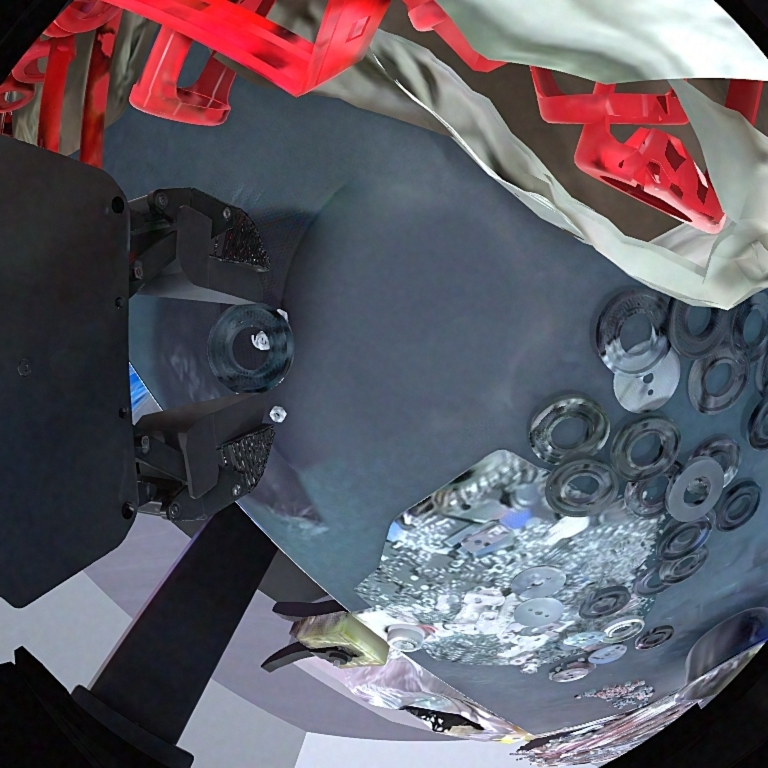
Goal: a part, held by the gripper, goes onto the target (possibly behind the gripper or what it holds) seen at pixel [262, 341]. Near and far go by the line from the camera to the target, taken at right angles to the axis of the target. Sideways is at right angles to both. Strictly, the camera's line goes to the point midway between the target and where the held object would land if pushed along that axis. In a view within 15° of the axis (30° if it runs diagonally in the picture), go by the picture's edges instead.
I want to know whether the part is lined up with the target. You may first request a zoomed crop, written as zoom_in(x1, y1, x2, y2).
zoom_in(190, 270, 350, 430)
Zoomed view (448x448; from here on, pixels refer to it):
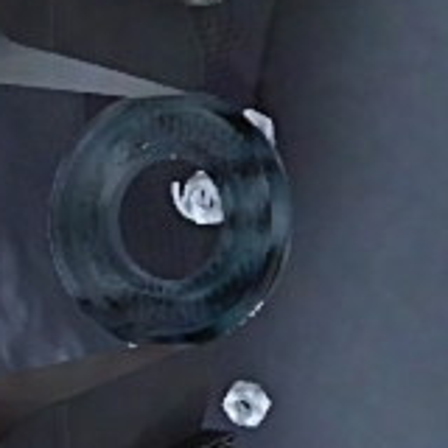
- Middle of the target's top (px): [202, 200]
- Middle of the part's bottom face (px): [173, 219]
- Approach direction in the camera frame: [0.19, -0.42, 0.89]
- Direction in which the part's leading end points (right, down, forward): [0.02, -0.09, 1.00]
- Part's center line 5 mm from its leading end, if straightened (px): [160, 228]
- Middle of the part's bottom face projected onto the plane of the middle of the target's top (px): [200, 200]

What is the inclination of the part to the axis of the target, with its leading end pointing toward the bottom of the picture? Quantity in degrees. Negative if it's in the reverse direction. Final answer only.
11.9

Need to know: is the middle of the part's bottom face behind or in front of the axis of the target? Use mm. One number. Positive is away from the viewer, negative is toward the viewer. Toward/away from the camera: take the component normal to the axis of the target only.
0.2

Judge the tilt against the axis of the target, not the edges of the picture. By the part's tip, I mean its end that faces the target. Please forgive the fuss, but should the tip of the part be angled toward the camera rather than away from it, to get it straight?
Yes
